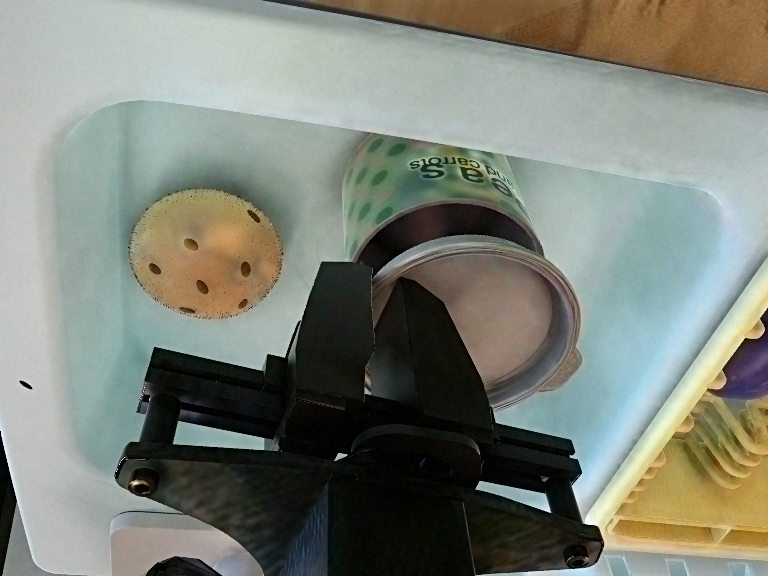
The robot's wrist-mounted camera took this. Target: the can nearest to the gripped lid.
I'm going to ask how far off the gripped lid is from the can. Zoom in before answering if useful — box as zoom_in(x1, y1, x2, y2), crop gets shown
zoom_in(270, 150, 610, 490)
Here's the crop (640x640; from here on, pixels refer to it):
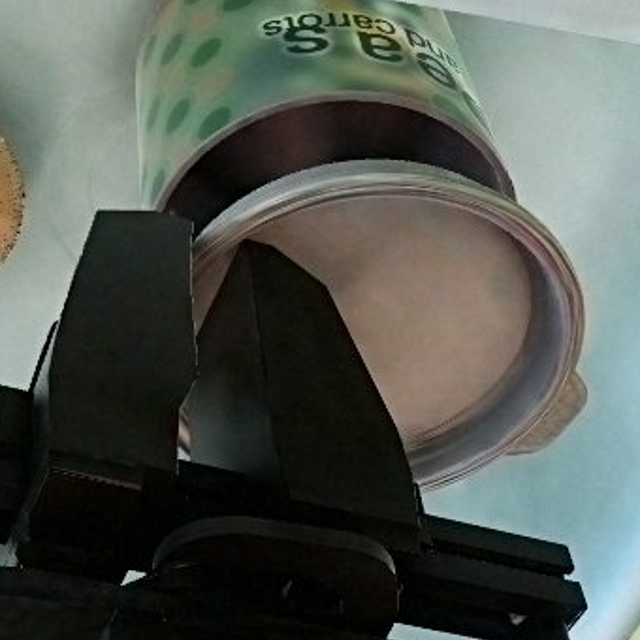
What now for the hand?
Move the gripped lid 1 mm left and 5 mm to the far side. Then slide it straight in.
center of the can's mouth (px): (332,252)
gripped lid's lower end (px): (355,317)
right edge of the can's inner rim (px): (509,213)
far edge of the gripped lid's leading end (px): (383,447)
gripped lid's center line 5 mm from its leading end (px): (360,339)
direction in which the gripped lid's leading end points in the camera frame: [-0.06, -0.62, 0.78]
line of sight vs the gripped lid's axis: 42.0°
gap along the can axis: 22 mm
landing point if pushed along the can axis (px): (335,226)
